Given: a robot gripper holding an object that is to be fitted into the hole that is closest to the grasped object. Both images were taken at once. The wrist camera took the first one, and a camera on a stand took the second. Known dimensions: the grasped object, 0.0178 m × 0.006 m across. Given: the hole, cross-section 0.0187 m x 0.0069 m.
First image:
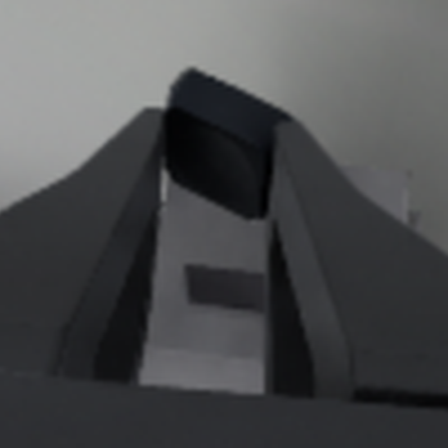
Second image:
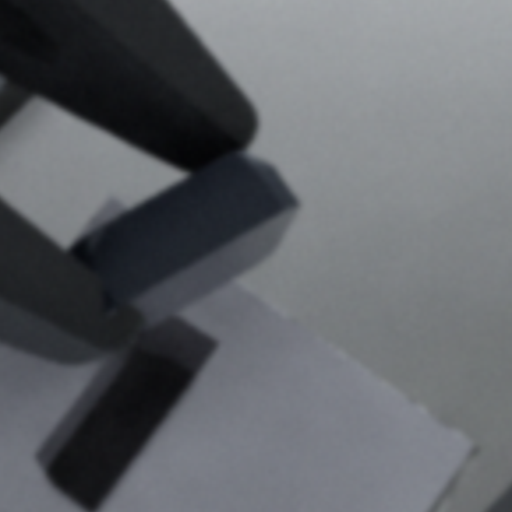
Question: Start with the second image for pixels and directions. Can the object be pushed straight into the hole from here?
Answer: Not yet. Swing the object's rear end 3° left and 6° to the far side, pivoting on its leading end. Turn it 23° counterclockwise, as seen from its rear end. Move the object 2 mm to the near side. Then slide it straight in.
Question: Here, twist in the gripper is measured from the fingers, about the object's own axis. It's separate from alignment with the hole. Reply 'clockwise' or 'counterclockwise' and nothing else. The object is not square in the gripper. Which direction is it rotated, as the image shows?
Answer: clockwise
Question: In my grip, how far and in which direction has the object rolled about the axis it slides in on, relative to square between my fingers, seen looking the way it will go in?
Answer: 29° clockwise
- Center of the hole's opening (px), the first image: (239, 289)
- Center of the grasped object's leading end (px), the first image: (221, 193)
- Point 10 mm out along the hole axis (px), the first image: (237, 256)
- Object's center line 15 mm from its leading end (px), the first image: (226, 122)
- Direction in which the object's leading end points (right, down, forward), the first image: [-0.01, 0.66, 0.75]
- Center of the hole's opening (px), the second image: (123, 404)
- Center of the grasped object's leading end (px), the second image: (155, 280)
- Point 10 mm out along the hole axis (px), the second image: (131, 368)
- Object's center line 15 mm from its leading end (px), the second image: (175, 235)
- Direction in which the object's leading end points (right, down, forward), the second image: [-0.11, 0.34, 0.93]
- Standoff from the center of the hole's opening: 27 mm
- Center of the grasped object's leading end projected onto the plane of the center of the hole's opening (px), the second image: (132, 385)
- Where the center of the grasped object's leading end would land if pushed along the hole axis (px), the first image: (227, 290)
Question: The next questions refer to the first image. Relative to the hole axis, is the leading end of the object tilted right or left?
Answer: Left
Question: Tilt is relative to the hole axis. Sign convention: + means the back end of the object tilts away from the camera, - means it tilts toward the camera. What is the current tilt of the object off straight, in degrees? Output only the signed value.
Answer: +4
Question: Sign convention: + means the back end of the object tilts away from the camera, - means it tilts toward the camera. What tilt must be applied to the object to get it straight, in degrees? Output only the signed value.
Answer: -4
